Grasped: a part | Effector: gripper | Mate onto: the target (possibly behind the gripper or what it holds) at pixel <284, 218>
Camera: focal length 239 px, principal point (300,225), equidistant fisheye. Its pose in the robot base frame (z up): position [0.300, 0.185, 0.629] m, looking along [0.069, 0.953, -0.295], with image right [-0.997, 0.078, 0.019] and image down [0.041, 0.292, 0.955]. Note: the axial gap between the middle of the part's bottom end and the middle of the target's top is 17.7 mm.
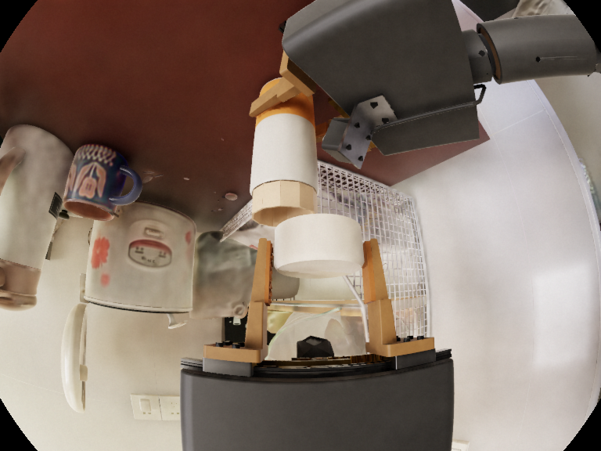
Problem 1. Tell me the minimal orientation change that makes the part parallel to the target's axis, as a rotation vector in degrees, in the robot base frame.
[-6, 0, 0]
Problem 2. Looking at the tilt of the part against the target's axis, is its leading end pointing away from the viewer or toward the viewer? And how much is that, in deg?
6° away
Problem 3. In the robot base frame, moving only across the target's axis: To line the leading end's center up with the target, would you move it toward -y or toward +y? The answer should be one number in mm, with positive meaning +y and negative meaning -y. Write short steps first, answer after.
Move to the right ≈ -21.7 mm, along [-1.00, 0.08, 0.00]
Move away from the viewer ≈ 23.7 mm, along [0.08, 1.00, 0.00]
y: -21.7 × 0.08 + 23.7 × 1.0 = 22.0 mm
Final answer: 22.0
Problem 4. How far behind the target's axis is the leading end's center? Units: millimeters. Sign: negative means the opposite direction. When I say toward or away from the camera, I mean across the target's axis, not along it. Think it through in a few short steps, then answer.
Leading end at (318,232), target at (284,218)
Gap along the axis ≈ 17.7 mm
Pushed straight on, it lands at (316,205)
Its miss has a component of 12.4 px toward the viewer
Scale that way ≈ 0.52 px/mm
Offset = 12.4 / 0.52 = 23.8 mm
Final answer: -23.8
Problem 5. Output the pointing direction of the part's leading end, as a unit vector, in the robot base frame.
[0.00, 0.11, -0.99]
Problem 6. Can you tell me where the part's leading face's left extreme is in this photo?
(275,232)
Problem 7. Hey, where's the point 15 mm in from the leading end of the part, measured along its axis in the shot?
(318,256)
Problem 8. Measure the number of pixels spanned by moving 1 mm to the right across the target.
1.4
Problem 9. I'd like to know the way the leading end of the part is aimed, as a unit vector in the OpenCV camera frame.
[-0.01, -0.92, 0.40]
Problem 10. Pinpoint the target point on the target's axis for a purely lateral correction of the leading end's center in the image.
(284,242)
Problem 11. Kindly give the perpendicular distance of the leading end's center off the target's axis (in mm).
32.1
